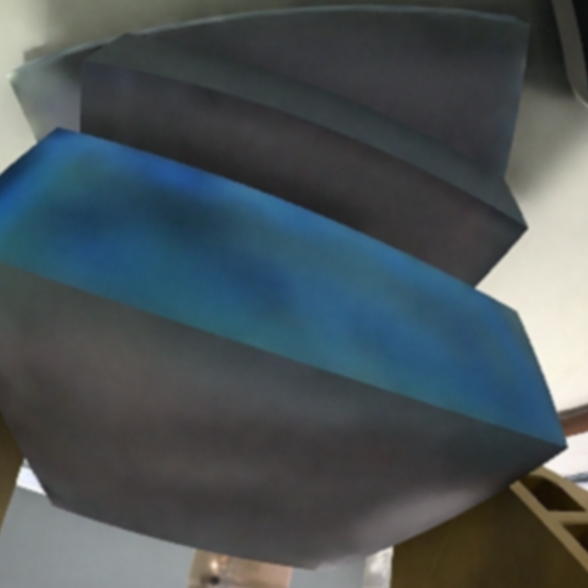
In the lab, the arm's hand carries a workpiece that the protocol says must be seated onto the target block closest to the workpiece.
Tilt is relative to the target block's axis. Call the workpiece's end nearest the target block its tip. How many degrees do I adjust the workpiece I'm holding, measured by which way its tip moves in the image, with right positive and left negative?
3°
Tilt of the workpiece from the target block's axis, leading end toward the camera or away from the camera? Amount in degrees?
Away, 7 degrees
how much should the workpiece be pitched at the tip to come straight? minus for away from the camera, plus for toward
+7°
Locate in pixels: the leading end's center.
(247, 379)
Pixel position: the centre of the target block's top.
(272, 262)
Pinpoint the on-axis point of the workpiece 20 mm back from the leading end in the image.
(233, 483)
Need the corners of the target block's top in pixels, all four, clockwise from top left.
(81, 59), (535, 230), (374, 385), (82, 295)
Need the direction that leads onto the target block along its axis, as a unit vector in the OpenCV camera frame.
[0.19, -0.79, 0.58]
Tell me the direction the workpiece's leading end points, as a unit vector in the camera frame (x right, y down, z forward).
[0.13, -0.72, 0.68]
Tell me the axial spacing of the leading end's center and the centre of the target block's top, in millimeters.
30 mm
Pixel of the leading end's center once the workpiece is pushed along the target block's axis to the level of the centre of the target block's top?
(269, 263)
